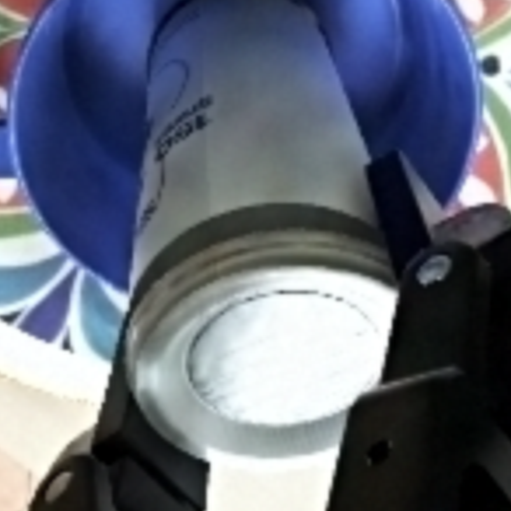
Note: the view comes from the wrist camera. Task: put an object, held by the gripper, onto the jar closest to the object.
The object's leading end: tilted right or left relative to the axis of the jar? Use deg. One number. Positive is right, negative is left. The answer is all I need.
1
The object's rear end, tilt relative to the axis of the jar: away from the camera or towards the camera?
away
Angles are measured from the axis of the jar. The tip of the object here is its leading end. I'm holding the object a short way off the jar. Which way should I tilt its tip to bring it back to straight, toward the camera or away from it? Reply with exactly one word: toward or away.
away
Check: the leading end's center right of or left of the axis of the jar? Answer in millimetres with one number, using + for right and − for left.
0.7
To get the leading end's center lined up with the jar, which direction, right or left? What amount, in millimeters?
0.7 mm left
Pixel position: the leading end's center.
[284, 349]
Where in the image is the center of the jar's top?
[277, 327]
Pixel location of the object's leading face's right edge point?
[439, 327]
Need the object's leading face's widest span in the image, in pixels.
315
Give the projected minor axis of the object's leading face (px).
216
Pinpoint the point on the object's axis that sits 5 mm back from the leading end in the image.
[287, 373]
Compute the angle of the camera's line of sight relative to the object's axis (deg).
49
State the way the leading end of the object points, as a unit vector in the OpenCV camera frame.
[-0.11, -0.55, 0.83]
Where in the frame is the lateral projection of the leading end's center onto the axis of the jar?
[280, 351]
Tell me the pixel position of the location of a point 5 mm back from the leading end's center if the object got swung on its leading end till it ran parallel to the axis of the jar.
[288, 371]
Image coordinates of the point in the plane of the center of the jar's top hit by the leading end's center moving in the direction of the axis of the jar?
[281, 325]
